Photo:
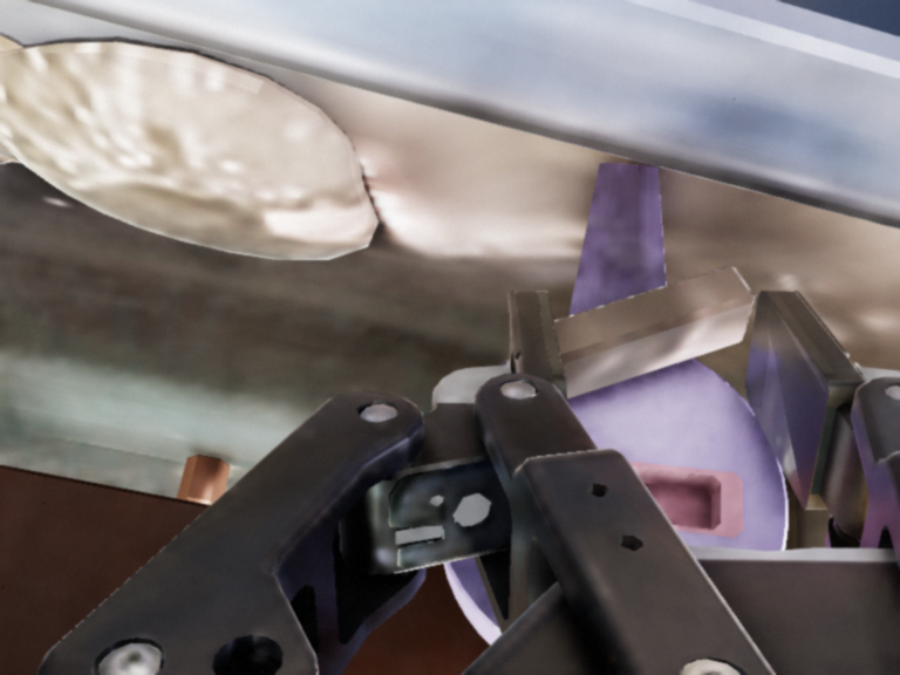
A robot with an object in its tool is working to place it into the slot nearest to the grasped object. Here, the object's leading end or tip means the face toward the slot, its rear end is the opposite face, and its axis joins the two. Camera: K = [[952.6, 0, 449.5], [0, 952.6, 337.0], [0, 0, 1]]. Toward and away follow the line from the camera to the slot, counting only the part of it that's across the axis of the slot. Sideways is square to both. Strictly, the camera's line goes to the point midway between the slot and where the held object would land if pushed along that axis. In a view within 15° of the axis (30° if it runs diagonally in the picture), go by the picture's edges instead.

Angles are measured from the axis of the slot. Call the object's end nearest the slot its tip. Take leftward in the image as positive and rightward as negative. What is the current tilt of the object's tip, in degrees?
-3°
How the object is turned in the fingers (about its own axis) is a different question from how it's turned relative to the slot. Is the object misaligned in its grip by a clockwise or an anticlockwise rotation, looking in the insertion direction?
Anticlockwise
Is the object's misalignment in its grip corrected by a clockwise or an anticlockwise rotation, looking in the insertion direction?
Clockwise
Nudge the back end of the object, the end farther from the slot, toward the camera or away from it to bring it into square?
Toward the camera
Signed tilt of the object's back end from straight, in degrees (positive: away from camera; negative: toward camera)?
+9°
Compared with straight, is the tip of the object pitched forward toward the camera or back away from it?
The tip is pitched forward toward the camera.
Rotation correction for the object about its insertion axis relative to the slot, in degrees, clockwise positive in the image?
+28
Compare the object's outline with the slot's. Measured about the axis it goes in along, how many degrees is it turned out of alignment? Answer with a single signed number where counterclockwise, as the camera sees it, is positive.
+28 degrees
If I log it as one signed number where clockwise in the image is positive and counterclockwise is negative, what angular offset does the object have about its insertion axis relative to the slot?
-28°
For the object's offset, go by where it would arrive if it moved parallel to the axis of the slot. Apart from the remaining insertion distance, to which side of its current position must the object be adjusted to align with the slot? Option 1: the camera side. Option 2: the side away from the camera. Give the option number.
1
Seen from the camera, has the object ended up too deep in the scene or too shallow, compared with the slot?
Too deep
